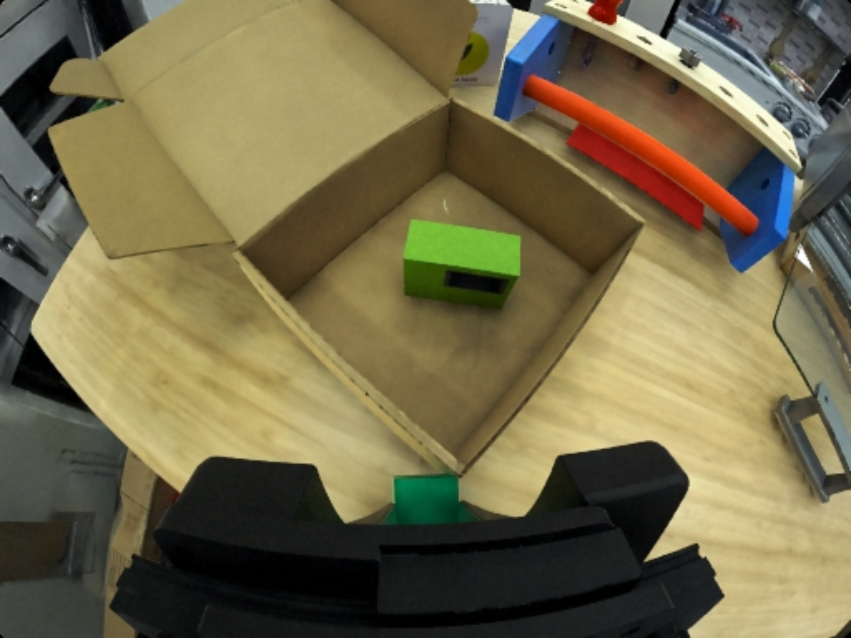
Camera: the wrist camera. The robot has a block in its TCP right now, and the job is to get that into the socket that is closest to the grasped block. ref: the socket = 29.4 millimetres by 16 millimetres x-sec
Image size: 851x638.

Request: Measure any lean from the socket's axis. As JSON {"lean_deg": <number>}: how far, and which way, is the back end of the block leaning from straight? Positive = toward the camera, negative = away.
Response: {"lean_deg": -4}

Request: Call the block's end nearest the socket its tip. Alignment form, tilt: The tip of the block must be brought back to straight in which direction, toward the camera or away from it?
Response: The tip must be brought back 4° away from the camera.

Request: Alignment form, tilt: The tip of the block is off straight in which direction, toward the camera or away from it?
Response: The tip is off straight by 4° toward the camera.

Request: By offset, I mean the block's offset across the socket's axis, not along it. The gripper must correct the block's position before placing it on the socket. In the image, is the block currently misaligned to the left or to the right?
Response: To the left

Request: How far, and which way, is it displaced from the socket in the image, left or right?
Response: 13 mm left

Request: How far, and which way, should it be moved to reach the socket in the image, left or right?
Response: 13 mm right

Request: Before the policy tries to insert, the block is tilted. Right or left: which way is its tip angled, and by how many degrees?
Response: Left, 9 degrees

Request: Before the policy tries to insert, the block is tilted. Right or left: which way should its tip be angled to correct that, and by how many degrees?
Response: Right, 9 degrees

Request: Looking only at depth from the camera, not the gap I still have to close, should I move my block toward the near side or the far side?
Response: Toward the far side.
